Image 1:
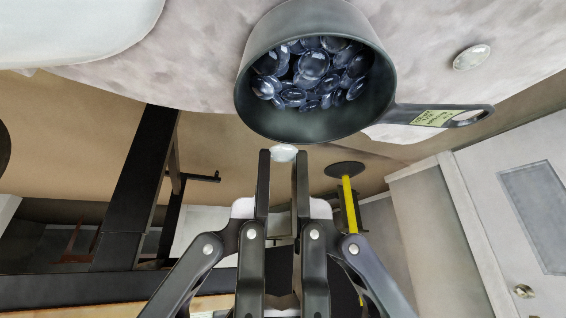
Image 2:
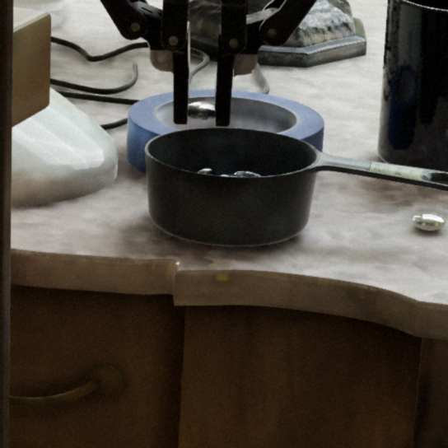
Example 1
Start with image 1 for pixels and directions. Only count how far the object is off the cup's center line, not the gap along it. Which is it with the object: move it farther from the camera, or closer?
Move it closer to the camera, 8.9 mm.
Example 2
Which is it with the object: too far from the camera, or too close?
Too far from the camera, 8.9 mm.
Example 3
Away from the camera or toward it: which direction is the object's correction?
Toward the camera.
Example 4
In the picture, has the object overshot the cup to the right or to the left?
It has overshot to the left.
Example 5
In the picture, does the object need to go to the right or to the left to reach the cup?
It needs to go to the right.
